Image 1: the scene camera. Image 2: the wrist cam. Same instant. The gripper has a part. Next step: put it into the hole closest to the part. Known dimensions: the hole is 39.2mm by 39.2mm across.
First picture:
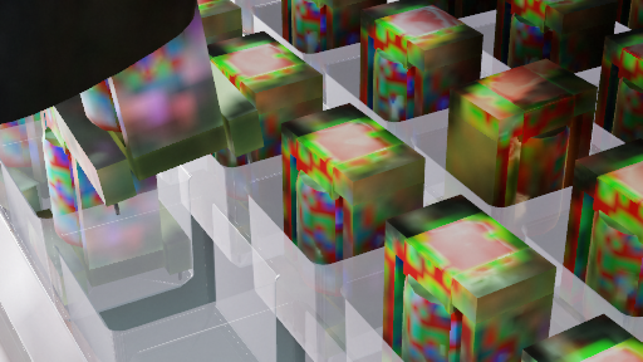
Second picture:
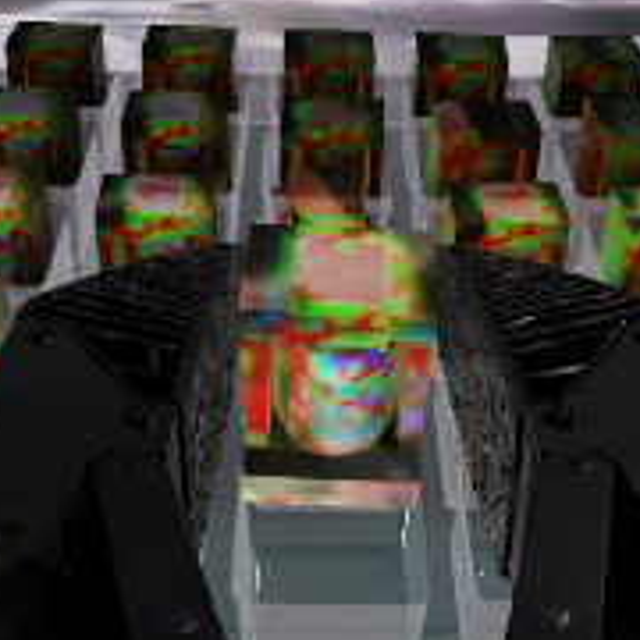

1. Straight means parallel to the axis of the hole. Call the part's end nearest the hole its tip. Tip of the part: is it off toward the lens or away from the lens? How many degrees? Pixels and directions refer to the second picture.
Away from the lens, 8°
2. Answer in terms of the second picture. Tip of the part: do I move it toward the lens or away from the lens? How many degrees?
Toward the lens, 8°
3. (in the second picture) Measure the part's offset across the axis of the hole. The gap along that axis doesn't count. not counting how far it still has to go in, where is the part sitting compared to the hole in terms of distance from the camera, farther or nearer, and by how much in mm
farther, 2.2 mm
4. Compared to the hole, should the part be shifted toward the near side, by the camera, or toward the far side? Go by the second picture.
Toward the near side, 2.2 mm.
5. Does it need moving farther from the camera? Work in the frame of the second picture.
No.
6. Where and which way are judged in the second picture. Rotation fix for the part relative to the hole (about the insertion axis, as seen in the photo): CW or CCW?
CCW
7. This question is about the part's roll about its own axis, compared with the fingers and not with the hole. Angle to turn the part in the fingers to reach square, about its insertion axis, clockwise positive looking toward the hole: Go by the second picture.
-2°
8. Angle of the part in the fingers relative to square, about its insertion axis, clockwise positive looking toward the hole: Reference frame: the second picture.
+2°
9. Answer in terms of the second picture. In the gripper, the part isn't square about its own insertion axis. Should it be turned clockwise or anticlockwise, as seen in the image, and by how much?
anticlockwise, 2°
